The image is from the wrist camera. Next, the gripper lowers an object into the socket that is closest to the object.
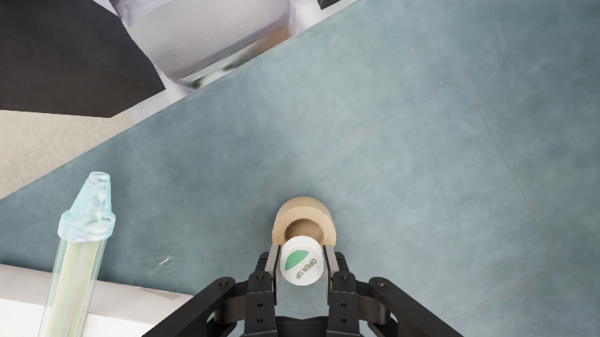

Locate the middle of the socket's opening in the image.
x=303, y=237
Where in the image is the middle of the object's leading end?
x=301, y=255
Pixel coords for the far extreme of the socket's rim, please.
x=304, y=256
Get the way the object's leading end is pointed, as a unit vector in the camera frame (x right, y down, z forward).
[-0.01, -0.14, 0.99]
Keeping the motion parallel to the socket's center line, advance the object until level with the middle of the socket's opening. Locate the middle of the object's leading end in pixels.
x=301, y=245
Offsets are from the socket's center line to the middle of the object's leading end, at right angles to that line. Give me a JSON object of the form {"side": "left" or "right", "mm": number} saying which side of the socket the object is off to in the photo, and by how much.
{"side": "left", "mm": 1.8}
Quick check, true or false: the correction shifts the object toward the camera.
True
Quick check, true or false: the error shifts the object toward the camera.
False
